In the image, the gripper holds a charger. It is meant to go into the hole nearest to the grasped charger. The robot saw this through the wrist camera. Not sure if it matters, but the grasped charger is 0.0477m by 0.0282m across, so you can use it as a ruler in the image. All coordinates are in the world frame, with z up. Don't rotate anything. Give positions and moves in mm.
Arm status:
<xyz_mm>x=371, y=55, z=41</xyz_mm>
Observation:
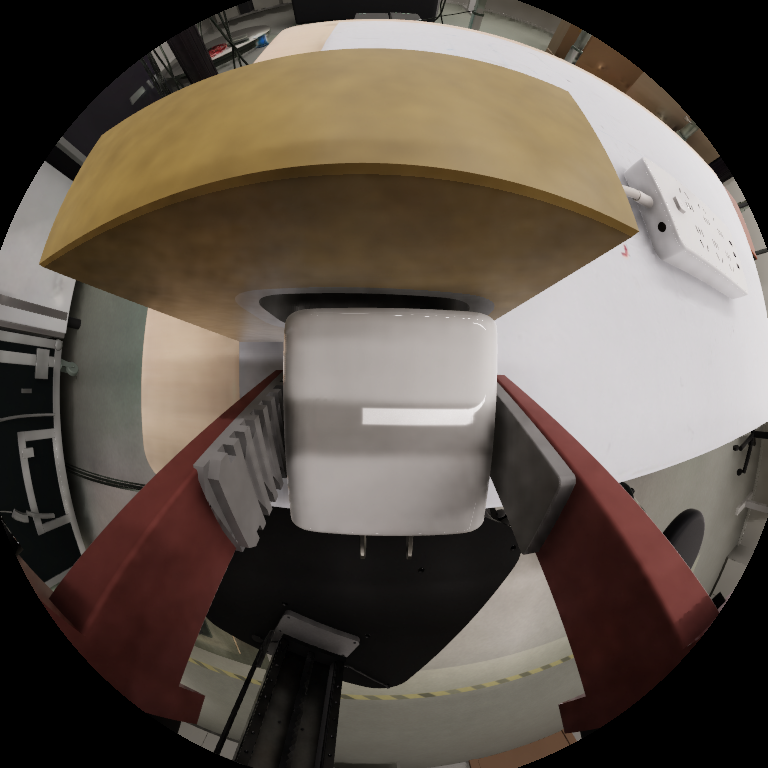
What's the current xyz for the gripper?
x=371, y=55, z=41
